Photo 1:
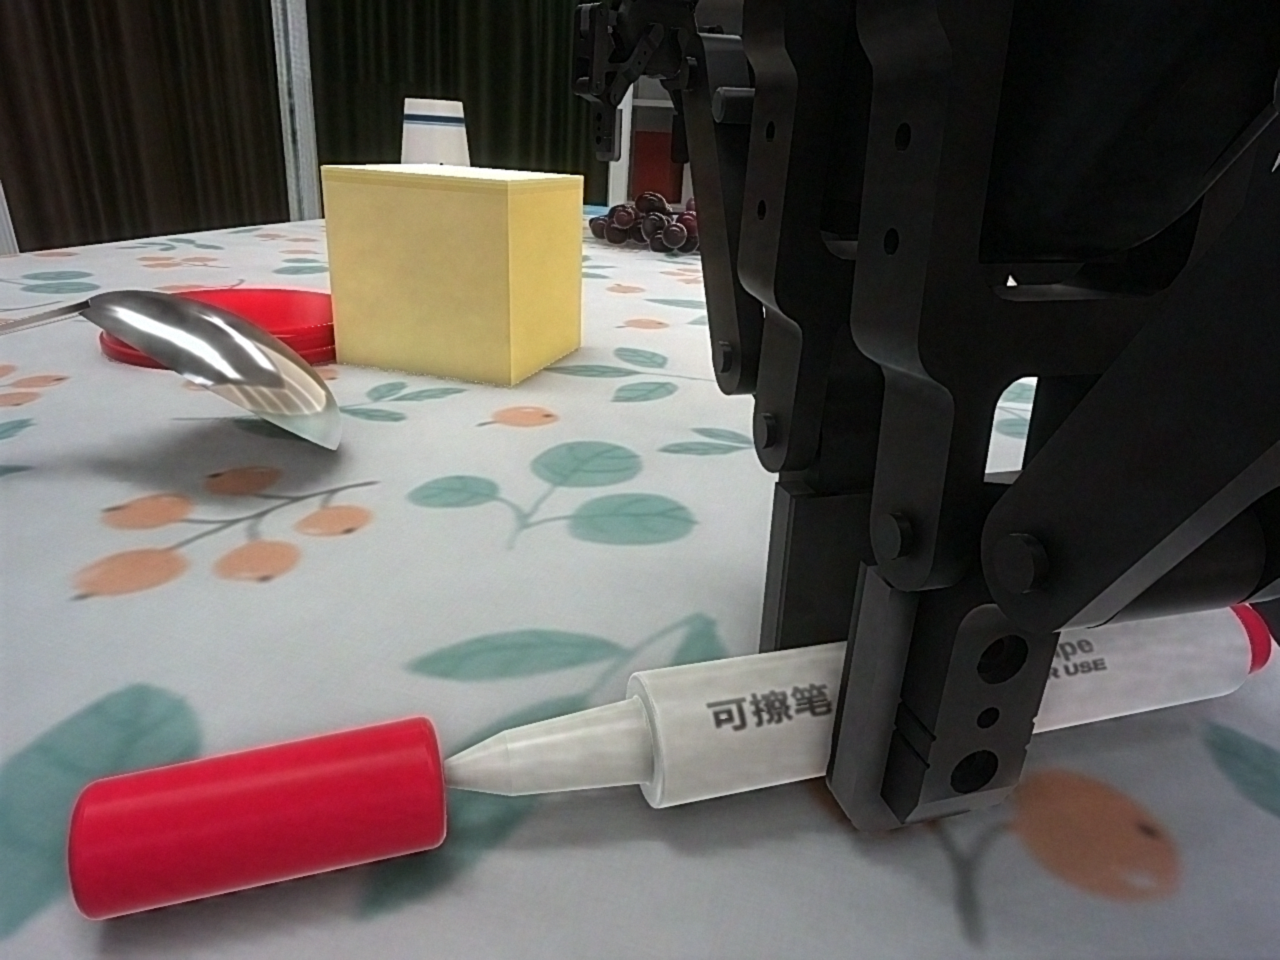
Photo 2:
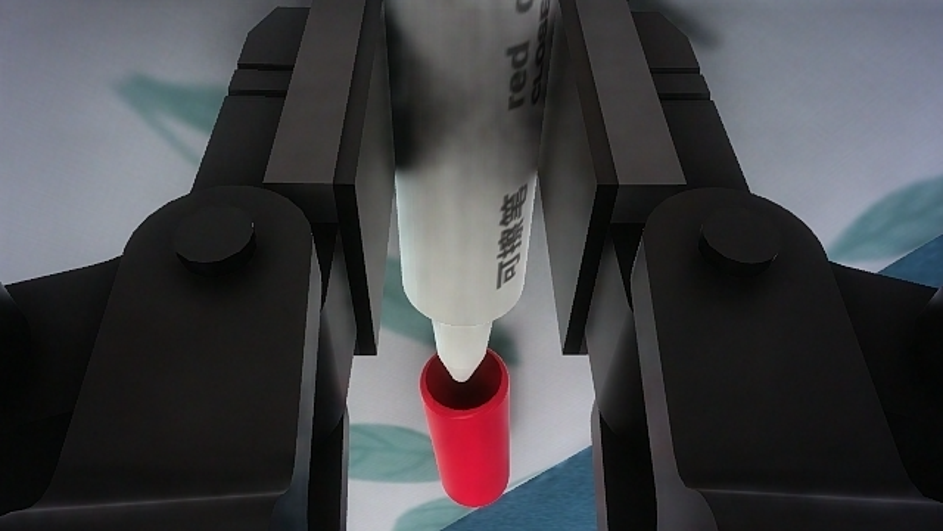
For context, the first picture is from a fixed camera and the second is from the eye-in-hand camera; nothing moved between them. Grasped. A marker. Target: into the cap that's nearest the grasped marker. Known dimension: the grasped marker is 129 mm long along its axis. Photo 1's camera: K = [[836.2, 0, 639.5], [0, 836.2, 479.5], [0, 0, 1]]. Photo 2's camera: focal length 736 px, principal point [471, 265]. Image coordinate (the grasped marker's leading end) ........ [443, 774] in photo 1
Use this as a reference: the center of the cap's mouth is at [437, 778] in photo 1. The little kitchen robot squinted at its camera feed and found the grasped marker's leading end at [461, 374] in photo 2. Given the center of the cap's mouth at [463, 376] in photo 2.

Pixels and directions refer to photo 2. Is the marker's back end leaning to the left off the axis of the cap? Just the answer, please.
no
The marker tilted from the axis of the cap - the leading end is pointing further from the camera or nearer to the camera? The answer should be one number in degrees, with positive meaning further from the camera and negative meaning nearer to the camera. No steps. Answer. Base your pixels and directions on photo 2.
2
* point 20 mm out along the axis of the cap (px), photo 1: [591, 746]
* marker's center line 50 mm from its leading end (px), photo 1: [805, 711]
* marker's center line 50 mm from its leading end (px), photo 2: [466, 151]
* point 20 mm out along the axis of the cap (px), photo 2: [455, 303]
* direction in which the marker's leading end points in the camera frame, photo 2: [-0.02, 0.65, 0.76]
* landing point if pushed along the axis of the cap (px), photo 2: [461, 377]
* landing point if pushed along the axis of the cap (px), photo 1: [437, 775]
